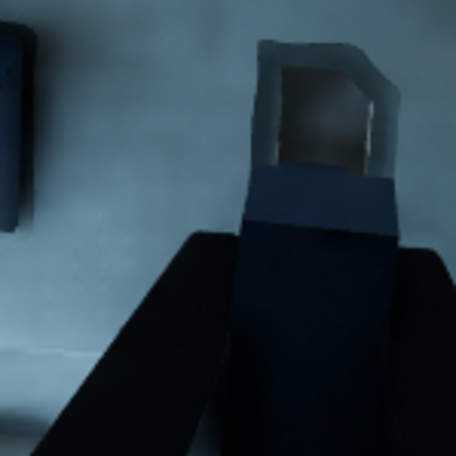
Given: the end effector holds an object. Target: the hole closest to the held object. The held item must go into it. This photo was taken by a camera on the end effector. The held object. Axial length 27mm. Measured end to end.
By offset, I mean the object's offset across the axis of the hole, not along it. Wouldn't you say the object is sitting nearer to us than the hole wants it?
No

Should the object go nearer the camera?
Yes

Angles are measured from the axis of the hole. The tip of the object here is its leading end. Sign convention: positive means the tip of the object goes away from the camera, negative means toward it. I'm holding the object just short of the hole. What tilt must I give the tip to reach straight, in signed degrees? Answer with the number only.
-3

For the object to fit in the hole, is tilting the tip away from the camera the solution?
No
